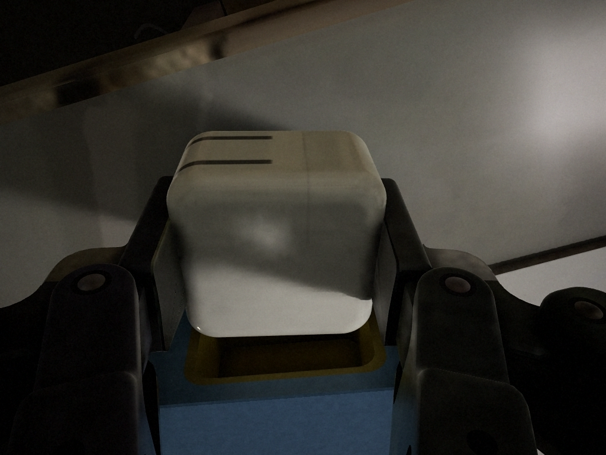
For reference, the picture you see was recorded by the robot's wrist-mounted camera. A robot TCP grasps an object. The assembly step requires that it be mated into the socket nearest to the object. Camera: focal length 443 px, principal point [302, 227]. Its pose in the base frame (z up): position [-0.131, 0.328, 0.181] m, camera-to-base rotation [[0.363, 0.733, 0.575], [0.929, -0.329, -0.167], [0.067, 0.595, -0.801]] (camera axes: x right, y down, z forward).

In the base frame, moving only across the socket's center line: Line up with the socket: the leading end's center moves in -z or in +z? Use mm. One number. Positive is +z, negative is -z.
0.1
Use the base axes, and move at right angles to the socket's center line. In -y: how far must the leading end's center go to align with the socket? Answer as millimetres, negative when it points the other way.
-0.4
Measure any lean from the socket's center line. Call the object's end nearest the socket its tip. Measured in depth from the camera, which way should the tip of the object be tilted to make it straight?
Away from the camera
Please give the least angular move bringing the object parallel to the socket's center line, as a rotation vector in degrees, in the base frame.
[1, 3, 4]
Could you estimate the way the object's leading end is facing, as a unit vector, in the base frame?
[0.92, -0.38, 0.05]
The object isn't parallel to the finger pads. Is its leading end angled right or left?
right
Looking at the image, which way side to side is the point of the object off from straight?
Left
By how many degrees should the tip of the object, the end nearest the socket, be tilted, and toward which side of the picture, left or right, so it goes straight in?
4° to the right
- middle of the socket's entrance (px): [284, 325]
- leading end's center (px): [280, 303]
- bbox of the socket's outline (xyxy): [192, 281, 377, 379]
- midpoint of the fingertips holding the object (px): [279, 208]
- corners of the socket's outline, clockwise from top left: [207, 293], [359, 281], [377, 365], [192, 379]
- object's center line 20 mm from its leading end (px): [278, 242]
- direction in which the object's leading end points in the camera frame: [-0.01, 0.83, 0.55]
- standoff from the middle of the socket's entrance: 9.1 mm
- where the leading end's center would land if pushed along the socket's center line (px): [282, 325]
